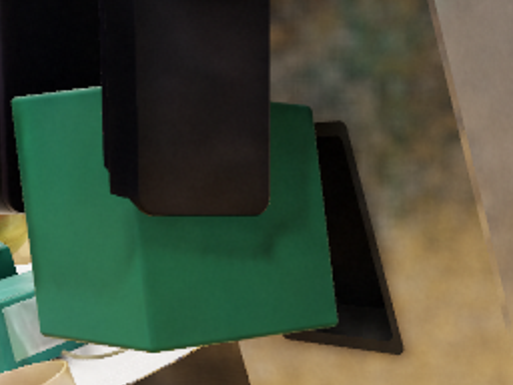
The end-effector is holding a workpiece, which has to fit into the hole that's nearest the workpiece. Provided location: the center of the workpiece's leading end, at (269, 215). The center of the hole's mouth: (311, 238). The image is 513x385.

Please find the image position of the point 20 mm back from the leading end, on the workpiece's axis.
(168, 212)
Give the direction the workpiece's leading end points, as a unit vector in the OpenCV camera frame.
[0.65, -0.09, 0.76]
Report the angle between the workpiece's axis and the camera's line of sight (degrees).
41
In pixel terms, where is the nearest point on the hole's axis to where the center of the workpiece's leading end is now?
(265, 255)
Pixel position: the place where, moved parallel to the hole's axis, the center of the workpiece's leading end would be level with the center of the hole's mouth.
(316, 200)
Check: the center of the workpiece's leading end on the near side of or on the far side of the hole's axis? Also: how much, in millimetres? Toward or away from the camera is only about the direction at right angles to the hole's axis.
3.5 mm to the near side
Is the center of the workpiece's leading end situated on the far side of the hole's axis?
No
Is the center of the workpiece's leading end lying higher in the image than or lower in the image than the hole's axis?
Higher
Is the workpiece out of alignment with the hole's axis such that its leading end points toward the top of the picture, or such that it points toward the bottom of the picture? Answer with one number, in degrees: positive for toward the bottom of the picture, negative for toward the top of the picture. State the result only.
+12
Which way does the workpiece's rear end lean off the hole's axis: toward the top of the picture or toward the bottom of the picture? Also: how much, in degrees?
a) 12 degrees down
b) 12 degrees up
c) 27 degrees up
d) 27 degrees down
b
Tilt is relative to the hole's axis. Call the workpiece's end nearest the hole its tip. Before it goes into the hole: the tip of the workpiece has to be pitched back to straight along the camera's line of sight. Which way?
Toward the lens
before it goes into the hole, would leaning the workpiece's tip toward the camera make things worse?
no
